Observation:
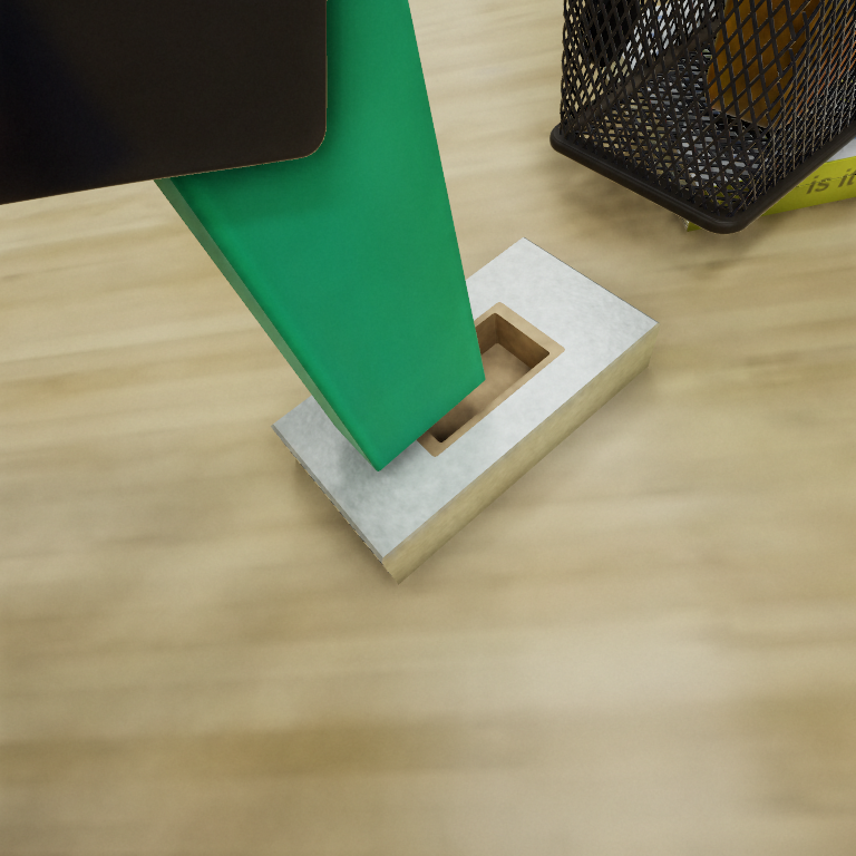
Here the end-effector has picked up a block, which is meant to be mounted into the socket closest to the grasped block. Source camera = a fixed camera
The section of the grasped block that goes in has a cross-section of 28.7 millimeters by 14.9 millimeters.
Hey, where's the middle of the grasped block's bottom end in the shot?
(410,403)
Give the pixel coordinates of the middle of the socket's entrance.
(469,373)
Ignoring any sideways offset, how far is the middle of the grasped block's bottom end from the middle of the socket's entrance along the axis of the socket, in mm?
4 mm
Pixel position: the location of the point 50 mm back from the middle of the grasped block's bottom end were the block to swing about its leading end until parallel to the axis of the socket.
(338,192)
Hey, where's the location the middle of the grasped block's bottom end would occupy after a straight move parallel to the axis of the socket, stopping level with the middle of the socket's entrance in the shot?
(413,412)
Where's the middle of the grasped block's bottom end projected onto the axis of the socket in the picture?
(467,363)
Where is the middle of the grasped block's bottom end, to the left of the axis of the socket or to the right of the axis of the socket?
Left
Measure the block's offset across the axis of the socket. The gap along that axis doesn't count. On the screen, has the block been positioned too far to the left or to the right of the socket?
It has been positioned too far to the left.
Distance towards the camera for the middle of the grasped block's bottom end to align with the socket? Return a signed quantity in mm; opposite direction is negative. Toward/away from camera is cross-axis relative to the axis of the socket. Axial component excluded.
-6
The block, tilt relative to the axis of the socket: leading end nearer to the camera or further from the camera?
Further
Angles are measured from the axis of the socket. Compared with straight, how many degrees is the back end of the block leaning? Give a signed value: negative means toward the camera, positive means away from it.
-2°
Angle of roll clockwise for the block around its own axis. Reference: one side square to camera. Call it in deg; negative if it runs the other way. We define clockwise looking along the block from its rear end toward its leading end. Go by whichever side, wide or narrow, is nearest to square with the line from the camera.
-19
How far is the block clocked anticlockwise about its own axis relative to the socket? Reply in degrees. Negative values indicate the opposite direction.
0
